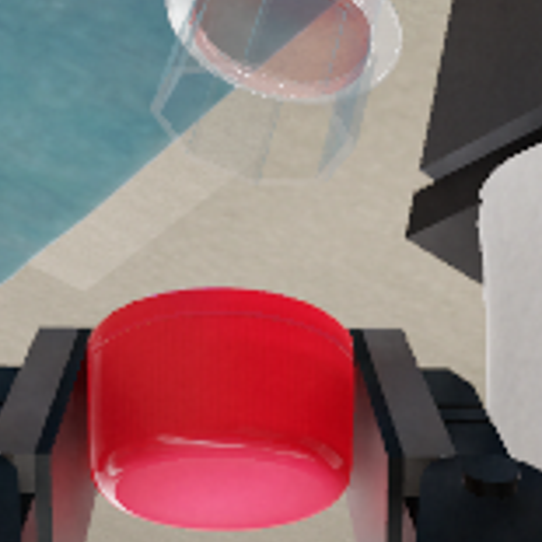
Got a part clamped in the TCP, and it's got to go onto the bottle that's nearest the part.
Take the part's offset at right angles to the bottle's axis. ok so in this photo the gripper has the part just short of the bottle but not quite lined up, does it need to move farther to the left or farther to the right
farther to the left

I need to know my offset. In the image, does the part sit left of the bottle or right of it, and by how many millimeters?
Right of it, 3.9 mm

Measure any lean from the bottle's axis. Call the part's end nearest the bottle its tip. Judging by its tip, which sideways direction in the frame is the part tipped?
Left

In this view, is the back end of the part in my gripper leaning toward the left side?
No

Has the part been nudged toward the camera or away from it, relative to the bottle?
Away from it
